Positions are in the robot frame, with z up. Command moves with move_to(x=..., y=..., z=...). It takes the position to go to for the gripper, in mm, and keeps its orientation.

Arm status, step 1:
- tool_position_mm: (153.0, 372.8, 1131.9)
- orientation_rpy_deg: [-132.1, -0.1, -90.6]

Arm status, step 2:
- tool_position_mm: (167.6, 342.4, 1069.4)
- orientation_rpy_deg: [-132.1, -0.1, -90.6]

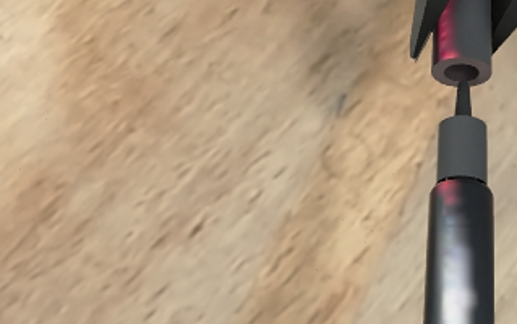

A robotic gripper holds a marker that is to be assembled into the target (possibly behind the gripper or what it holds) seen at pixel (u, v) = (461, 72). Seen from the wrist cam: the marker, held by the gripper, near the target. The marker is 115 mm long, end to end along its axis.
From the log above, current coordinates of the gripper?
(167.6, 342.4, 1069.4)
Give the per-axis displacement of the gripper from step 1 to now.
(14.6, -30.4, -62.5)
